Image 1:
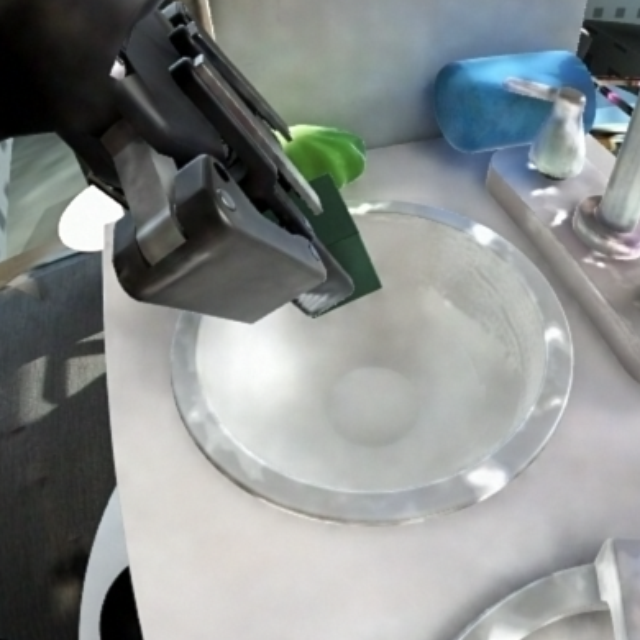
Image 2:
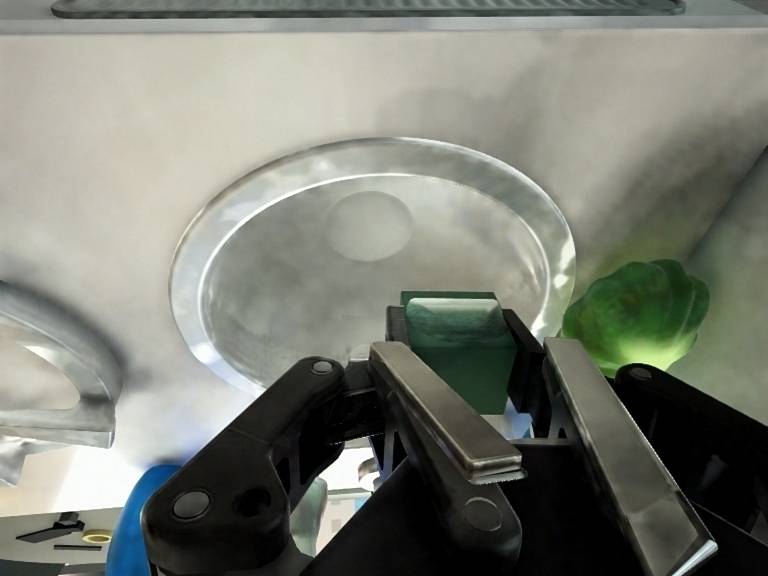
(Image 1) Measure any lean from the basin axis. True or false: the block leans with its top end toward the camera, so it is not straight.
True

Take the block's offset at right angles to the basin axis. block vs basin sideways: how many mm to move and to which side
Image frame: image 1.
13.6 mm, right

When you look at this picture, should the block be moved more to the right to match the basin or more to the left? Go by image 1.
right

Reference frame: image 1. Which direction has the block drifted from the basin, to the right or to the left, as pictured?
It has drifted to the left.

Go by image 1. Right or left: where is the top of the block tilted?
left

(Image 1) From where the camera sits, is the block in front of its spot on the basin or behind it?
behind
